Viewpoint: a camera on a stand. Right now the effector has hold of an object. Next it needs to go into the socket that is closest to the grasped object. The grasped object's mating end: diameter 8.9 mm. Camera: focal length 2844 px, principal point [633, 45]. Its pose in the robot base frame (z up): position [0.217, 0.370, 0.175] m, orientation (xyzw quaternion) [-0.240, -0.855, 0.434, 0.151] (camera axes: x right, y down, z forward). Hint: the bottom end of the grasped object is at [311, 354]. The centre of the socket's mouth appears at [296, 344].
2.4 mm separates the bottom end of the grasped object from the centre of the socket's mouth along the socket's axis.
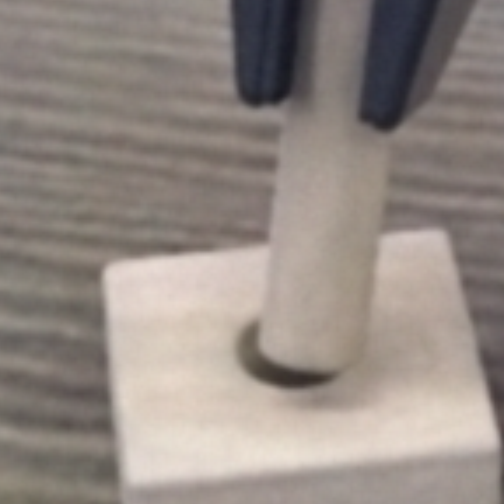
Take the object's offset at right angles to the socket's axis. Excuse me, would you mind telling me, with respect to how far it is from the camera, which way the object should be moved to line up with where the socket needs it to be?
Farther from the camera
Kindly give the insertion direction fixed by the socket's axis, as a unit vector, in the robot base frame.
[0.00, 0.00, -1.00]
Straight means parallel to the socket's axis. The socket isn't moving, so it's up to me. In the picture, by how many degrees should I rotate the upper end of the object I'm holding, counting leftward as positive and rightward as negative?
7°
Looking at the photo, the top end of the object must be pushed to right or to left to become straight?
left
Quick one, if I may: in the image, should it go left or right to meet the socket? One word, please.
left
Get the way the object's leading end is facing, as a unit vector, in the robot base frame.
[0.26, 0.24, -0.93]
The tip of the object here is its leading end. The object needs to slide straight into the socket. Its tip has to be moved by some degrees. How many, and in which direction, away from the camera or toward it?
20 degrees, away from the camera.
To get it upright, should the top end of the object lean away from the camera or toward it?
toward
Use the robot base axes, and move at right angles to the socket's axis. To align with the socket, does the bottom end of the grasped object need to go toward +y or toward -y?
-y
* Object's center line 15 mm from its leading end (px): [330, 182]
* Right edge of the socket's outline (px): [355, 342]
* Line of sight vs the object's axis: 68°
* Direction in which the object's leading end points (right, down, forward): [-0.13, 0.96, 0.25]
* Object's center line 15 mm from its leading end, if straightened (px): [308, 212]
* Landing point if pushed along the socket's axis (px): [311, 376]
